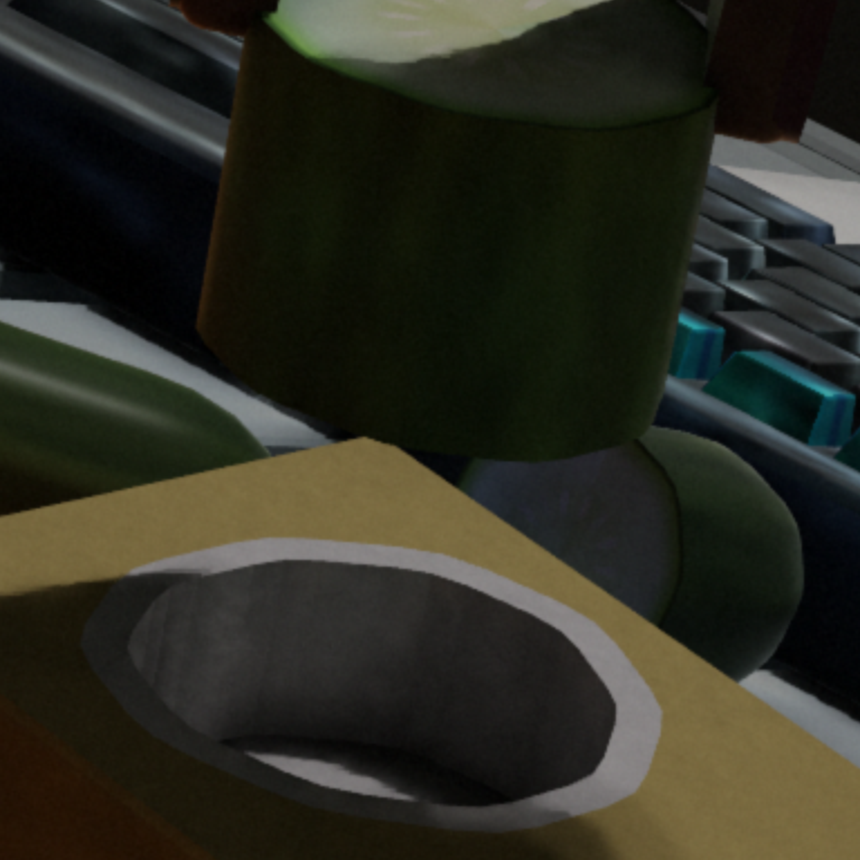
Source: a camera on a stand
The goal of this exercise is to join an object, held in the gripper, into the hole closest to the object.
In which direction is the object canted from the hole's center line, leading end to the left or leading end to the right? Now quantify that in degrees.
1 degree right
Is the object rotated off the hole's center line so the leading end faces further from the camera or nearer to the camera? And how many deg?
1 degree nearer
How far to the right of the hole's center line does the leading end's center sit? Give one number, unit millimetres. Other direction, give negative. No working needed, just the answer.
-0.5
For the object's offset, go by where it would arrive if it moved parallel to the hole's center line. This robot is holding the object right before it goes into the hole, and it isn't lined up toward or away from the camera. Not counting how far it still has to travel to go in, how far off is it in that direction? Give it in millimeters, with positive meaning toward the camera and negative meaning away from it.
-2.7 mm
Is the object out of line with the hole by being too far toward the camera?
No
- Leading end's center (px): (435, 353)
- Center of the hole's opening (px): (377, 678)
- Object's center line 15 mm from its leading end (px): (473, 141)
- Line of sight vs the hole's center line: 62 degrees
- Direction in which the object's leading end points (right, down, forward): [-0.15, 0.88, 0.45]
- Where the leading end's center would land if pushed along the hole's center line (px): (373, 658)
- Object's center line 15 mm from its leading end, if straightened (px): (477, 143)
